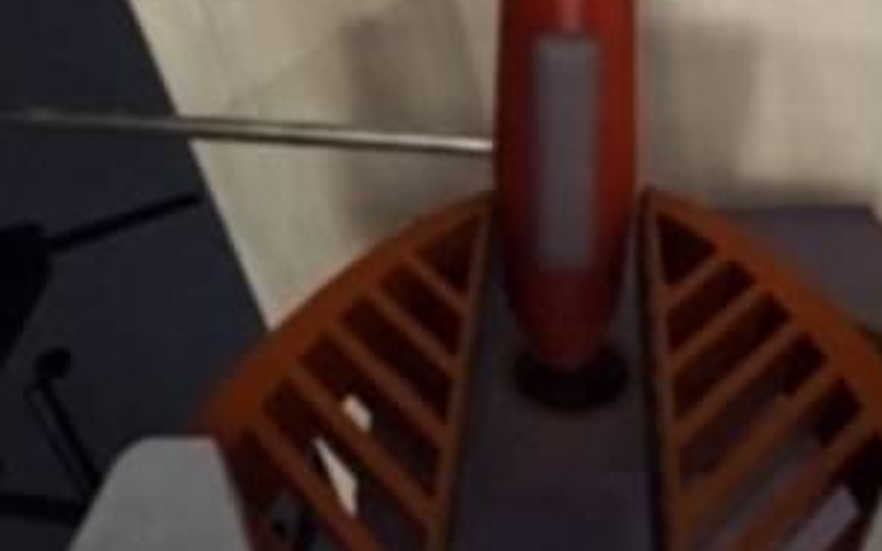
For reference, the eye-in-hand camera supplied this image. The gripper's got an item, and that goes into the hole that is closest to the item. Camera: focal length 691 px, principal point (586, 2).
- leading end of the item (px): (563, 353)
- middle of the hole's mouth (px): (570, 371)
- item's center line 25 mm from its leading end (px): (564, 242)
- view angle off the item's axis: 44 degrees
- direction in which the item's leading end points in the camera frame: [-0.02, 0.95, 0.32]
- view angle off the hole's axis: 42 degrees
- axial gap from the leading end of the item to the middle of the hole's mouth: 14.0 mm
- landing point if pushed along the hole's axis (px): (561, 408)

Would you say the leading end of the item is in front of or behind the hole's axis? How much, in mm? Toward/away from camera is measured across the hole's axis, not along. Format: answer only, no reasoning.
8.7 mm in front

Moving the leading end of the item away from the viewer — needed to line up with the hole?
yes

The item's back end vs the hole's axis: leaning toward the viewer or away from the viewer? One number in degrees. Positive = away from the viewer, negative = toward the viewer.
1

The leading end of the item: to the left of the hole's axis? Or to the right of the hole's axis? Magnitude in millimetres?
1.6 mm left

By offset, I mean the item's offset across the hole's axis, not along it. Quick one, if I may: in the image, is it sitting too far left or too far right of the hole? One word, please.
left

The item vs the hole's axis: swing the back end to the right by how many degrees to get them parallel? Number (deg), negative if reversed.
1
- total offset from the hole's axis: 8.9 mm
